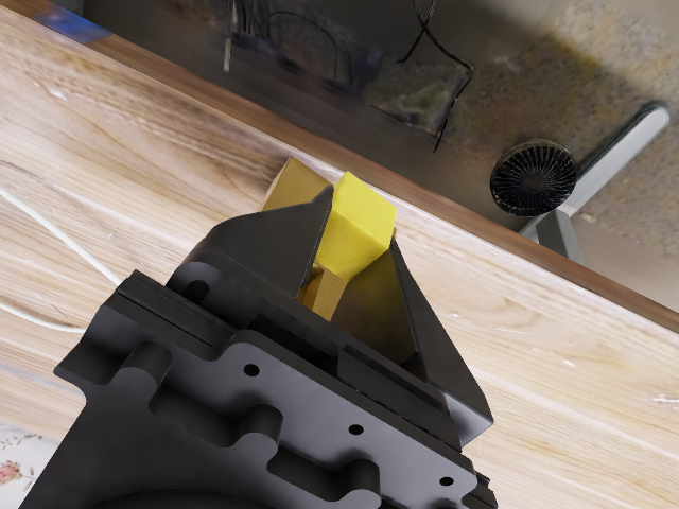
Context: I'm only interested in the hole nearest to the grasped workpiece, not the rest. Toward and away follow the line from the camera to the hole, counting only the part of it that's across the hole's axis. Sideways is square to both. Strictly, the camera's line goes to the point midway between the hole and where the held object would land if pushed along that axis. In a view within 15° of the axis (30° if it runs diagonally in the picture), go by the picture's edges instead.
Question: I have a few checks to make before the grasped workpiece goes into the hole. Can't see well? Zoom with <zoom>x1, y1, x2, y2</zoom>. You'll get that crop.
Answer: <zoom>200, 180, 400, 380</zoom>
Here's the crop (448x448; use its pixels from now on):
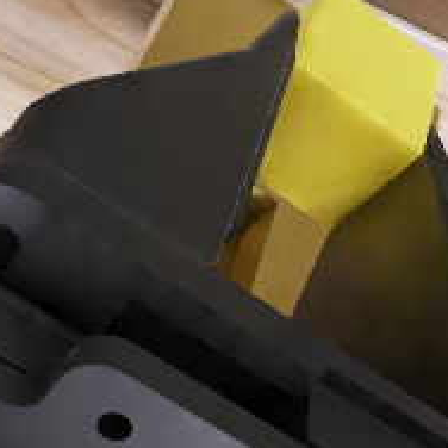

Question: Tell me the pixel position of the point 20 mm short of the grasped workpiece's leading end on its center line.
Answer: (360, 76)

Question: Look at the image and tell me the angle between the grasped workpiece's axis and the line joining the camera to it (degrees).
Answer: 50°

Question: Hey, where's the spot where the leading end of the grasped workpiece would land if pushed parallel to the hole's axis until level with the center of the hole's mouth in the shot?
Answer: (205, 230)

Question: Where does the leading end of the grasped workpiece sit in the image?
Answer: (290, 146)

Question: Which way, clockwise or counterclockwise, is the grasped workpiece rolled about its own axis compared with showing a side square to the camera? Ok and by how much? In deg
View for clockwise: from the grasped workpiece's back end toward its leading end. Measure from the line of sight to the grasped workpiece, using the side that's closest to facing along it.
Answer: counterclockwise, 16°

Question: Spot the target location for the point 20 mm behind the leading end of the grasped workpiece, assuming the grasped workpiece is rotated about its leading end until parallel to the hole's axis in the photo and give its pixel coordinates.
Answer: (360, 77)

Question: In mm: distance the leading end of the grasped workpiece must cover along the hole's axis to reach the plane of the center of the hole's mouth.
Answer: 30 mm

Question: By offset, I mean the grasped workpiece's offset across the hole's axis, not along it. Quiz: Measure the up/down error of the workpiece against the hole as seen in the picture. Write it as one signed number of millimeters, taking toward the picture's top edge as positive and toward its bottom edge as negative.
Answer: -2 mm

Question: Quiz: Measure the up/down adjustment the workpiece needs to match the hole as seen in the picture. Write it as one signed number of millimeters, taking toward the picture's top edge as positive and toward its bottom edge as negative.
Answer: +2 mm

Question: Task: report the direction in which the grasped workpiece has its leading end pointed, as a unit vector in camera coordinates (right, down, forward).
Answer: [-0.56, 0.53, 0.64]

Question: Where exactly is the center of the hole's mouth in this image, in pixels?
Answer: (208, 214)

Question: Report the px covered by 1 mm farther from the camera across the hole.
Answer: 3.8

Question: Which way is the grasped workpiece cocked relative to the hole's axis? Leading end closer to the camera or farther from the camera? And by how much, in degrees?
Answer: closer, 1°

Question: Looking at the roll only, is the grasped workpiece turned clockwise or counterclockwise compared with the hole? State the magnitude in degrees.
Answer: clockwise, 3°

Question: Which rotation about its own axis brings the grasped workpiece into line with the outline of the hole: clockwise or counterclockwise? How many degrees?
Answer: counterclockwise, 3°

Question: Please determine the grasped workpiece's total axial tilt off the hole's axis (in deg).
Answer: 1°
